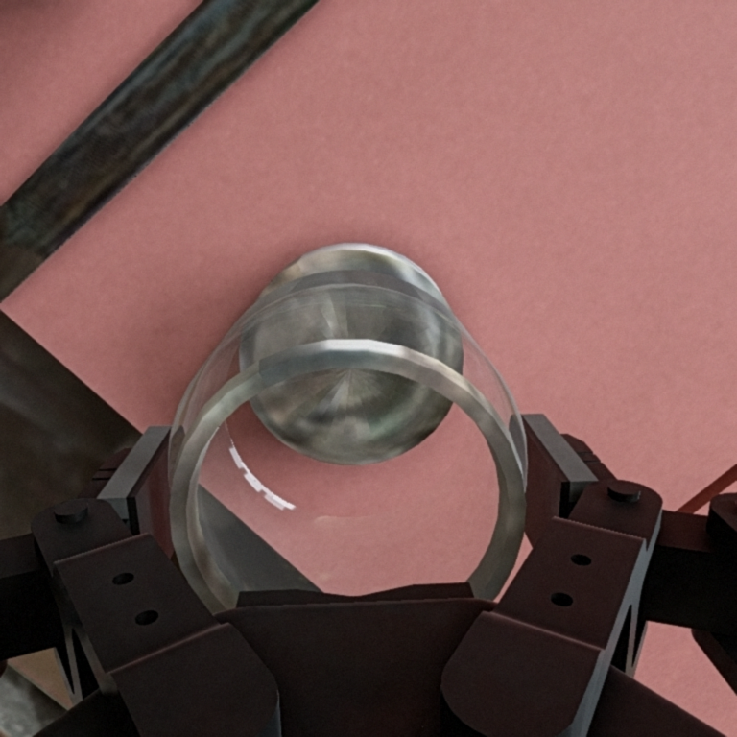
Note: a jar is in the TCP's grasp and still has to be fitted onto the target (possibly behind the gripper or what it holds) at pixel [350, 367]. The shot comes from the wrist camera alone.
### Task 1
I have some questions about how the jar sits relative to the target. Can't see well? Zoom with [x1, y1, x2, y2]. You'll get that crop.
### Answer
[190, 230, 610, 650]
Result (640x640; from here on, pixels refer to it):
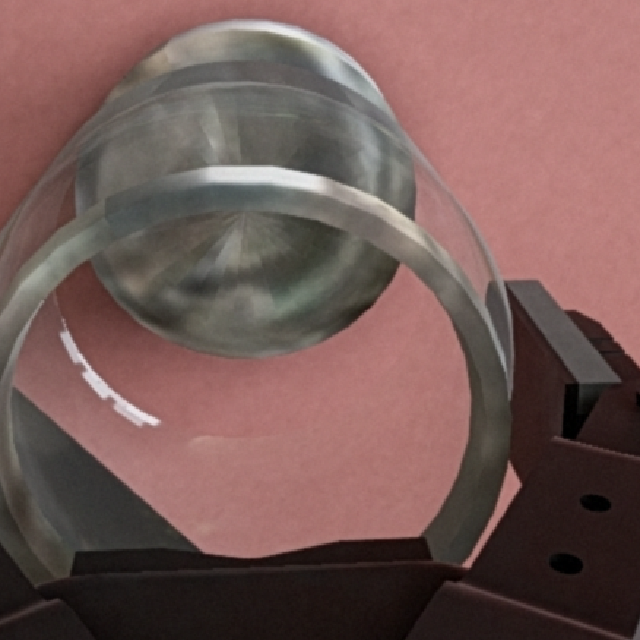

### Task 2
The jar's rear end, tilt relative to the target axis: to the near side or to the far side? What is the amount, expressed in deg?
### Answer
0°

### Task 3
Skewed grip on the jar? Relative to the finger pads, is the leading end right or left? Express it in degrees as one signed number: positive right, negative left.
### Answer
1

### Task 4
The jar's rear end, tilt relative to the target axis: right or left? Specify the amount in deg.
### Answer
Right, 1°

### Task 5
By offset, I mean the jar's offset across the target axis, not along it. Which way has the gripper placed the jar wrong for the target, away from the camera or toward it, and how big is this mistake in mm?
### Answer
Away from the camera, 5.0 mm.

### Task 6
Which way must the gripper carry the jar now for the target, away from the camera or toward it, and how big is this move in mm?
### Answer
Toward the camera, 5.0 mm.
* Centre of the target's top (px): (243, 209)
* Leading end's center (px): (242, 268)
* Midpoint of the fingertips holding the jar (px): (243, 343)
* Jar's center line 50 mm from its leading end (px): (242, 396)
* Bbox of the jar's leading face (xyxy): [44, 71, 439, 445]
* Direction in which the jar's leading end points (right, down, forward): [-0.03, -0.28, 0.96]
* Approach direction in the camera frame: [0.00, -0.29, 0.96]
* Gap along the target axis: 21.0 mm
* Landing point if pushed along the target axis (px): (244, 233)
